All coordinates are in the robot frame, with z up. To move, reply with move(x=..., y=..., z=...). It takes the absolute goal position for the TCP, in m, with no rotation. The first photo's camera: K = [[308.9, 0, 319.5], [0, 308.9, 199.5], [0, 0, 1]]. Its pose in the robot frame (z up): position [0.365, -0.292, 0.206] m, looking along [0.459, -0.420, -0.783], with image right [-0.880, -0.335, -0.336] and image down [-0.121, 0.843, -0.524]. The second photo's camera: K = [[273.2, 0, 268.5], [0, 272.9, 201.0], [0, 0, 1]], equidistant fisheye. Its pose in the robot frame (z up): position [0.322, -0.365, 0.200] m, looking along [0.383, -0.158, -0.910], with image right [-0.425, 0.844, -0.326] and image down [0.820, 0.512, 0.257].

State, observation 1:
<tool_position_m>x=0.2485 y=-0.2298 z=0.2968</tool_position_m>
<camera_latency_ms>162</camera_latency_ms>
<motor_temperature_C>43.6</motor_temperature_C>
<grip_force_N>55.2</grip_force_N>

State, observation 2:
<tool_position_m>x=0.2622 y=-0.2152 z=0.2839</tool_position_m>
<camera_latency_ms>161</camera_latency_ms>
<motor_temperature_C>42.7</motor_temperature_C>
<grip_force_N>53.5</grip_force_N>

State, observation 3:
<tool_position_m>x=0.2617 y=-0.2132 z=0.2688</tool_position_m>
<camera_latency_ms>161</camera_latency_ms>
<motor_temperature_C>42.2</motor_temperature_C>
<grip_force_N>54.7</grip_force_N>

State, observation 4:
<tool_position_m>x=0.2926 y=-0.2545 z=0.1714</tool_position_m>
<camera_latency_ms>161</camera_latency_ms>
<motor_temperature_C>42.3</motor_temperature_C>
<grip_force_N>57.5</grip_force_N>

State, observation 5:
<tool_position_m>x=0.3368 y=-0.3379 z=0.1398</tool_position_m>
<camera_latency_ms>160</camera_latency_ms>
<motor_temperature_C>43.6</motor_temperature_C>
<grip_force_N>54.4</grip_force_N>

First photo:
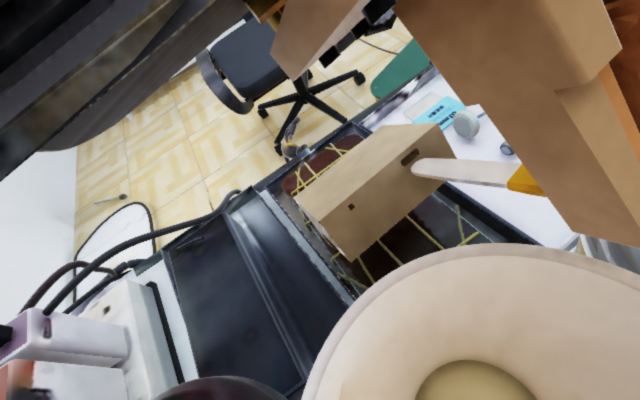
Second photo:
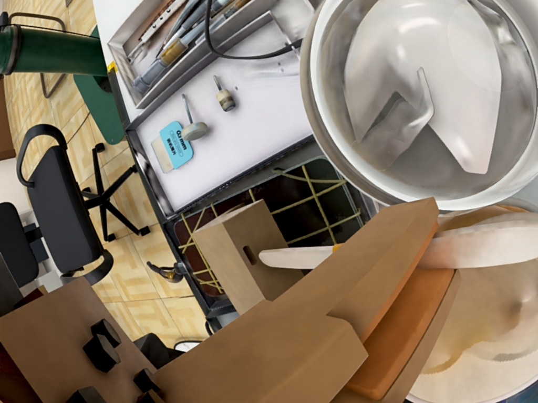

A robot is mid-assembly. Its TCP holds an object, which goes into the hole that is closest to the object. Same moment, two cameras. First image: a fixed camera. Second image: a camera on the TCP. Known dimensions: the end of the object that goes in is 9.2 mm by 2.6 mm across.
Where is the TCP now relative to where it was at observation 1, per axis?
x=0.0883 y=-0.1081 z=-0.1570
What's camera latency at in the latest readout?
160 ms
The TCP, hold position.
move(x=0.3368, y=-0.3379, z=0.1398)
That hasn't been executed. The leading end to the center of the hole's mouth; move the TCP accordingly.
move(x=0.3399, y=-0.3437, z=0.1383)
